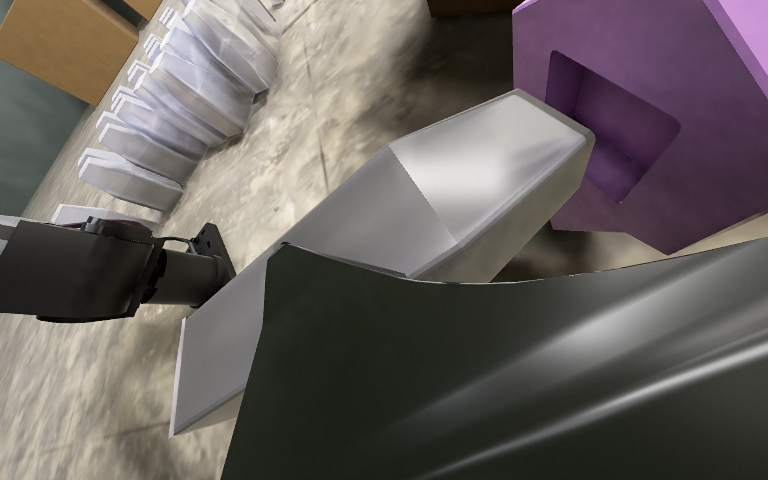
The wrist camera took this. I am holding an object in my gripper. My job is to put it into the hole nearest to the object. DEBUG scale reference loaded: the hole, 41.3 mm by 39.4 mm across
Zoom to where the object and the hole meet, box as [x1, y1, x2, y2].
[260, 0, 720, 460]
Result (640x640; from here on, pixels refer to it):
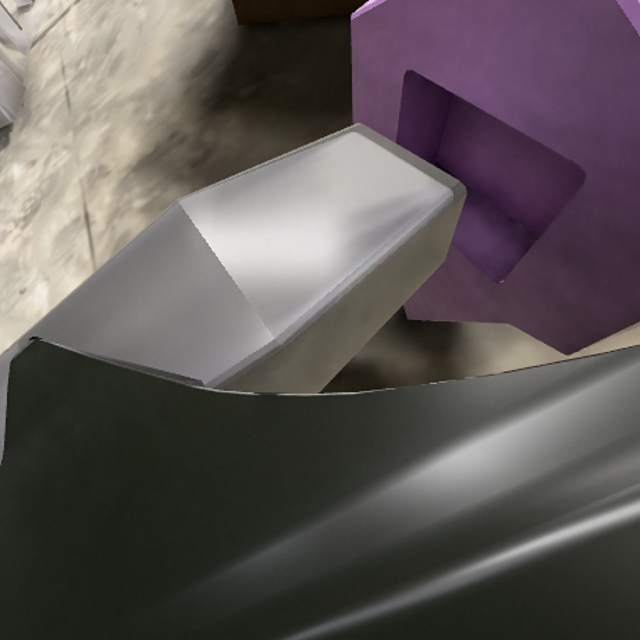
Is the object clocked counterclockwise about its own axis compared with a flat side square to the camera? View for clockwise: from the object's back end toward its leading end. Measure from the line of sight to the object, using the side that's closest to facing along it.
Yes
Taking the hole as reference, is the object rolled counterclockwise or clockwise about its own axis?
Counterclockwise
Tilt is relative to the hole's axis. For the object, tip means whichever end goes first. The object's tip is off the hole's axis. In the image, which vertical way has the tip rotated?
Up
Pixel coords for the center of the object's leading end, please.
(401, 195)
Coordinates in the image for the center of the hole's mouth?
(455, 184)
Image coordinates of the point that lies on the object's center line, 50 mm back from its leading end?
(231, 315)
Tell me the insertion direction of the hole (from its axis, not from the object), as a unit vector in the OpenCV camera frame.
[0.82, -0.50, -0.29]
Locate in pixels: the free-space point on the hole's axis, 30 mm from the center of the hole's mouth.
(332, 258)
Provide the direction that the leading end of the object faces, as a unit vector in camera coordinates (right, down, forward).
[0.78, -0.57, -0.27]
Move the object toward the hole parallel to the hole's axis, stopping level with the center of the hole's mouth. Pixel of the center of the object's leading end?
(444, 168)
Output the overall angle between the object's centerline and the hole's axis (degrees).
4.4°
